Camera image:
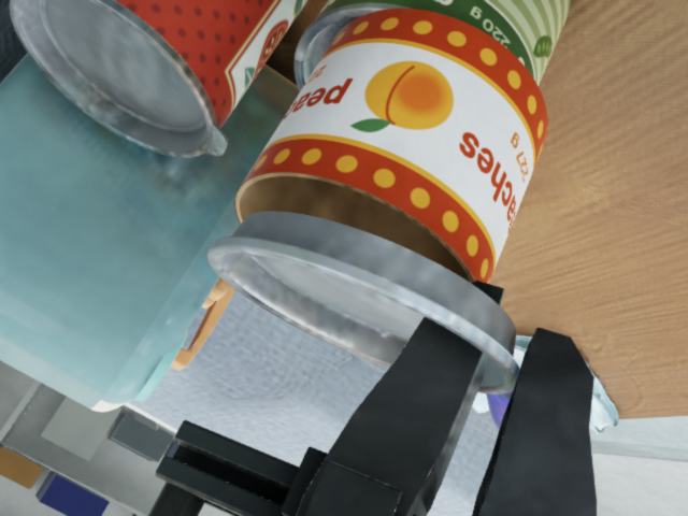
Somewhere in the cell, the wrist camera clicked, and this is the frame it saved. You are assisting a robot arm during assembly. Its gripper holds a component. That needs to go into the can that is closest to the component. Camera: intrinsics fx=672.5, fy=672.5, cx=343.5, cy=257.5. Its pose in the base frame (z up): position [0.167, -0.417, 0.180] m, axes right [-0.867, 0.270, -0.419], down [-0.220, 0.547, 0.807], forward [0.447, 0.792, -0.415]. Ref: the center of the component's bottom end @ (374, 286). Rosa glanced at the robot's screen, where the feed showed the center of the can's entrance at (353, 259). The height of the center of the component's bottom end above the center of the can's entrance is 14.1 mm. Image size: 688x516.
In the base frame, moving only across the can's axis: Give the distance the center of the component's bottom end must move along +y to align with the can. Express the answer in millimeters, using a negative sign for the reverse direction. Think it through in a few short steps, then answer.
Move right ≈ -7.0 mm, along [-0.89, 0.46, 0.00]
Move farther from the camera ≈ 23.7 mm, along [0.46, 0.89, 0.00]
y: -7.0 × 0.46 + 23.7 × 0.89 = 17.9 mm
So: 17.9
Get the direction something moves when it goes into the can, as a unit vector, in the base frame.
[0.00, 0.00, -1.00]
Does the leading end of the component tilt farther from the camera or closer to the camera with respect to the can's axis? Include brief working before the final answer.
Leading end at (374, 286)
10 mm back along its center line: (355, 330)
If it were straight, that would be at (354, 327)
The difference has a component of 2.4 px farther from the camera
At about 1.67 px/mm, that's 2.4 / 1.67 = 1.4 mm
Its rear end leans asin(1.4 / 10) = 8° that way, so its leading end points closer to the camera
So: Closer
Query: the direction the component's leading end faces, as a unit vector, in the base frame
[-0.02, -0.15, -0.99]
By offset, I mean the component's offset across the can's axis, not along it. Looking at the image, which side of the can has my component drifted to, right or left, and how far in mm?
Right, 7.0 mm
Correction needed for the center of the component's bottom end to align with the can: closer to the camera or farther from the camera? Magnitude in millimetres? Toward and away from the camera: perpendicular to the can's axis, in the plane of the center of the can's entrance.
23.7 mm farther
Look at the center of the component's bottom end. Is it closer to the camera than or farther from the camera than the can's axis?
Closer
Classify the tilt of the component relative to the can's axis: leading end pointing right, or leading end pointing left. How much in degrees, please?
3° left
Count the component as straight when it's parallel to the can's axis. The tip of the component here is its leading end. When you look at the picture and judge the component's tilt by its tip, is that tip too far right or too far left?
The tip is too far left.
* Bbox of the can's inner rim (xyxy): [240, 175, 474, 327]
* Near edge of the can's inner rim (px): (379, 200)
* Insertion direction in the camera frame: [0.42, -0.81, 0.41]
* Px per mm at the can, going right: 4.0
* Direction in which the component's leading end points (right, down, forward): [0.39, -0.88, 0.28]
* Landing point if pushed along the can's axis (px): (400, 232)
